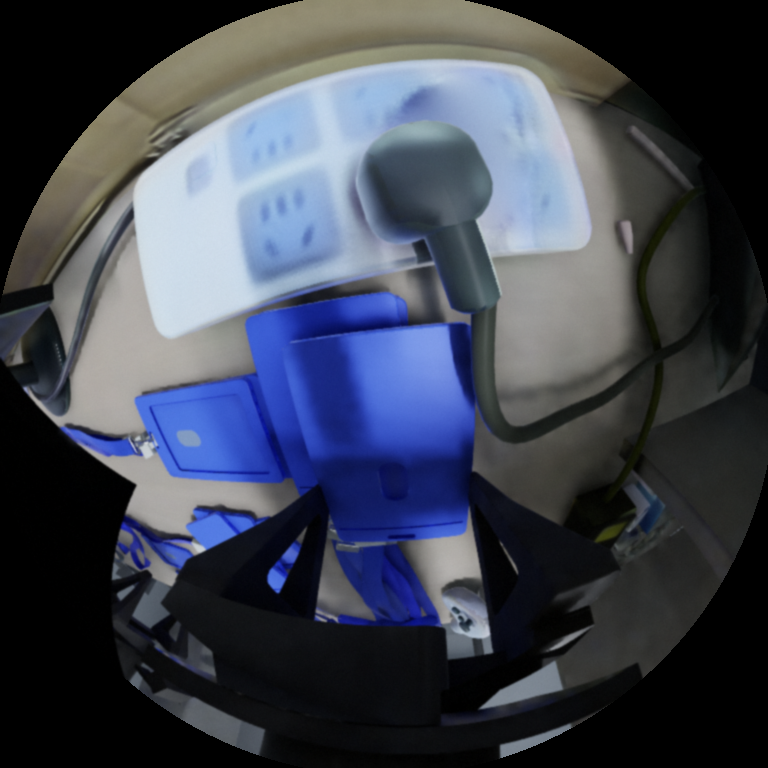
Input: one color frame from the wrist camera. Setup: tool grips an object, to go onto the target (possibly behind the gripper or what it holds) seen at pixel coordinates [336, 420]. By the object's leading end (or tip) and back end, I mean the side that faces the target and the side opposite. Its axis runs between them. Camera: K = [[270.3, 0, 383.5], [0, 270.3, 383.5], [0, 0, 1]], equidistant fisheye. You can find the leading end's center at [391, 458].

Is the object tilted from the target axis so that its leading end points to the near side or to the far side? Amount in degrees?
0°

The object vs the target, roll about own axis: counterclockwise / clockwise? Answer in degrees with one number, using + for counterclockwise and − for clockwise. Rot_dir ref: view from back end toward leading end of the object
0

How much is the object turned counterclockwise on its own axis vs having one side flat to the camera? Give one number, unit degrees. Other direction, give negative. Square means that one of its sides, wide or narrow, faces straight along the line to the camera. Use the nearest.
+8

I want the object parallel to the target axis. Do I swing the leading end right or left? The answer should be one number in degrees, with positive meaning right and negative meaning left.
-1

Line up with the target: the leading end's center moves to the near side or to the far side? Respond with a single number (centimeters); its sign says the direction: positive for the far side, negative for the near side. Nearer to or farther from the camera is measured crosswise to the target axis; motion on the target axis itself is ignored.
-0.35
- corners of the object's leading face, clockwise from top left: [283, 342], [471, 320], [464, 528], [341, 536]
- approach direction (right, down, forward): [0.03, -0.38, 0.93]
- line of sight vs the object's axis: 37°
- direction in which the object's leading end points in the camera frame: [0.05, -0.37, 0.93]

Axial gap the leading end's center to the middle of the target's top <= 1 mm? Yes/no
no
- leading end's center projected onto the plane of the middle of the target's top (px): [391, 437]
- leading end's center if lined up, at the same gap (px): [329, 440]
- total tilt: 1°
